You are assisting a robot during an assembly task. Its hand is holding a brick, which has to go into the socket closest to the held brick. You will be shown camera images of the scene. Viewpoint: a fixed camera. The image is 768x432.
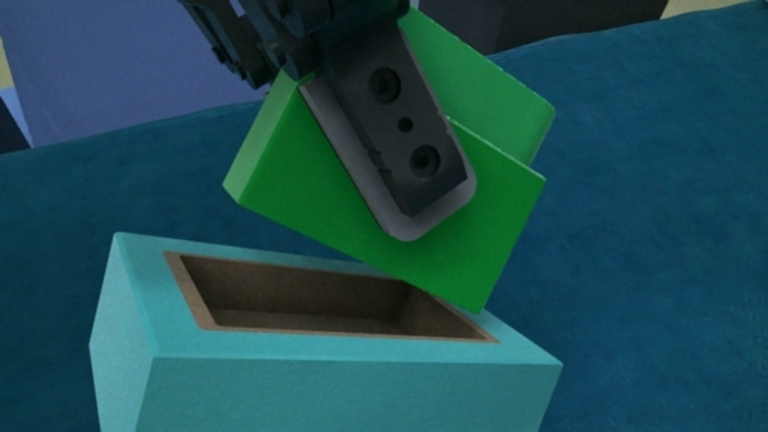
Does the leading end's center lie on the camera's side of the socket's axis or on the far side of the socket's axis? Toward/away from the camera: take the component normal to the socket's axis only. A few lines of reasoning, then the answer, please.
Leading end at (349, 249), socket at (337, 298)
Gap along the axis ≈ 10.4 mm
Pushed straight in, it lands at (337, 290)
Its miss has a component of 7.4 px away from the camera
Scale that way ≈ 1.39 px/mm
Offset = 7.4 / 1.39 = 5.3 mm
So: Far side
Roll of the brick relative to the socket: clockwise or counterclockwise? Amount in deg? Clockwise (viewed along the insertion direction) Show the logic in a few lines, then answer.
Across its leading end, its midline runs from (228, 193) to (450, 296)
Matched to the socket, that would run from (234, 198) to (437, 289)
So it's rolled about 11° clockwise
So: Clockwise, 11°
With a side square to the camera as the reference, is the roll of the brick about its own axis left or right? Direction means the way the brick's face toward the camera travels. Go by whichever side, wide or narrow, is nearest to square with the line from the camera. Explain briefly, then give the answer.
Across its leading end, its midline runs from (228, 193) to (450, 296)
Square to the camera, that would run from (231, 191) to (465, 308)
So it's rolled about 22° right
So: Right
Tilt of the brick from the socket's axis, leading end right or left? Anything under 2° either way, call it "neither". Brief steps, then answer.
Leading end at (349, 249)
50 mm back along its center line: (444, 61)
If it were straight, that would be at (413, 39)
The difference has a component of 37.0 px right
At about 4.36 px/mm, that's 37.0 / 4.36 = 8.5 mm
Its back end leans asin(8.5 / 50) = 10° that way, so its leading end points left
So: Left
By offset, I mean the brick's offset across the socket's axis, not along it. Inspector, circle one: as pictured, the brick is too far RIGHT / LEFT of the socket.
Left
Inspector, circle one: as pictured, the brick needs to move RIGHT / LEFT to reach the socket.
Right
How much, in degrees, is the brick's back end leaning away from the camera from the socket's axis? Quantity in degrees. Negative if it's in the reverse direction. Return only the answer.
+10
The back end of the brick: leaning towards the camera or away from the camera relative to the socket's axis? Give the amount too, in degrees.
Away, 10°
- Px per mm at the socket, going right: 4.3
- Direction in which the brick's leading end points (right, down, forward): [-0.45, 0.89, -0.01]
